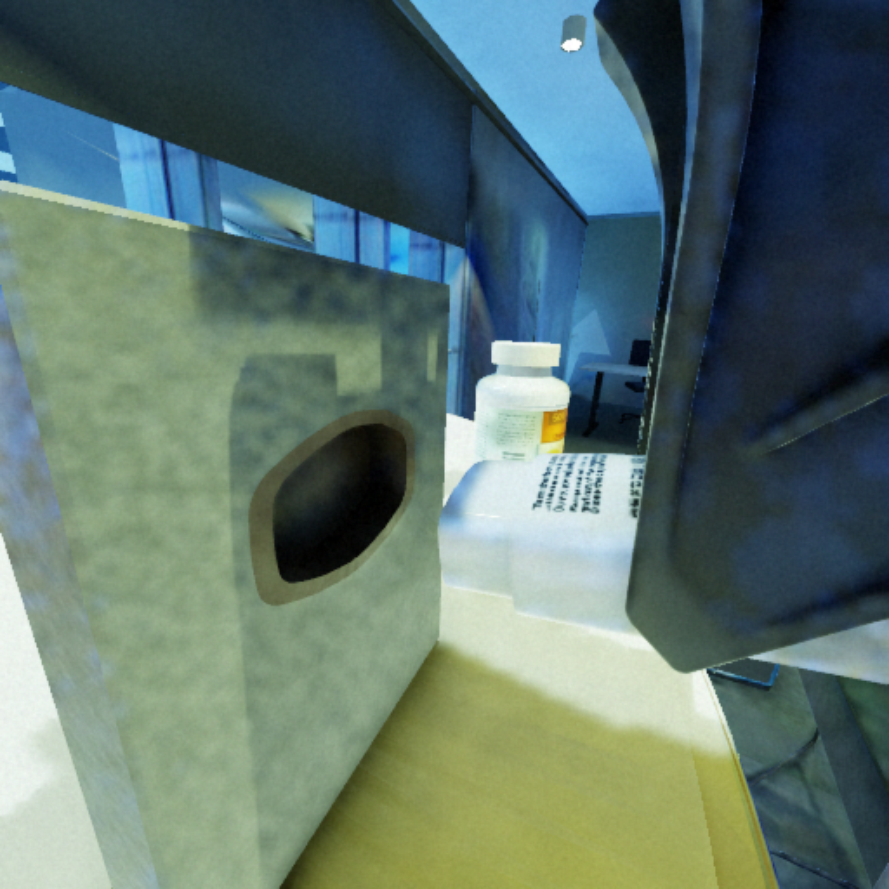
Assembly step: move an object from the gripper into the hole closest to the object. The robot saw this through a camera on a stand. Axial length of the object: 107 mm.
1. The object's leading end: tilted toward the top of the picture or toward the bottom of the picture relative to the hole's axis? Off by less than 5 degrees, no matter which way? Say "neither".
down

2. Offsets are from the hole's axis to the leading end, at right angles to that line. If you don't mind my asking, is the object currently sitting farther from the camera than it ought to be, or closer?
farther

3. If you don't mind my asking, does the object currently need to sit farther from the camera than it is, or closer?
closer

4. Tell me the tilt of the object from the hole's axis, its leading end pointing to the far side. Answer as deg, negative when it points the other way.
3.6

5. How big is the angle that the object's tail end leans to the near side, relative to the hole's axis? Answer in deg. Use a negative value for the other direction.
3.6
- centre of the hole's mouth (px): (355, 495)
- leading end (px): (474, 516)
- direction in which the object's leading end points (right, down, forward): [-0.91, -0.01, 0.42]
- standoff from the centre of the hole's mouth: 17.9 mm
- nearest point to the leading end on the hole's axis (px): (435, 513)
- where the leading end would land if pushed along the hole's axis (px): (409, 502)
